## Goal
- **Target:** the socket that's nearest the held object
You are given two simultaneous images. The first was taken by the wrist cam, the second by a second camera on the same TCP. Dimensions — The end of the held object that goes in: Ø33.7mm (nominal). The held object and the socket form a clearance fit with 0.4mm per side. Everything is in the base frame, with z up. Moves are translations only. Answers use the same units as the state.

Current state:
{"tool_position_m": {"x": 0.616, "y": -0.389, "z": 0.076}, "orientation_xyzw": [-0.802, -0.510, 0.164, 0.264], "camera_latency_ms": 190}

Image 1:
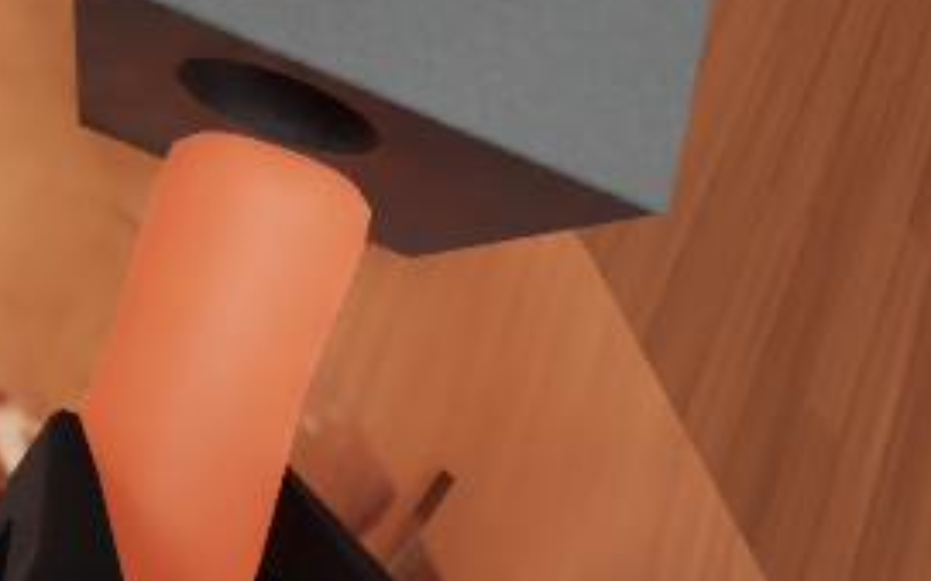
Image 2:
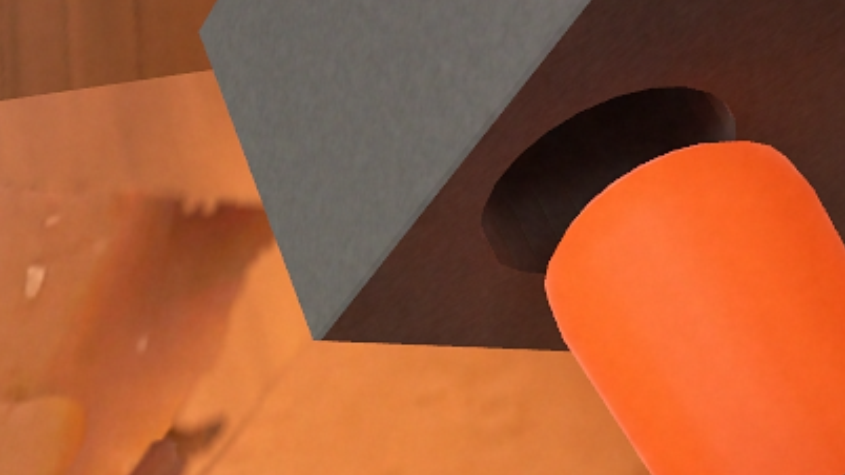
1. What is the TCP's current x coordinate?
0.616 m
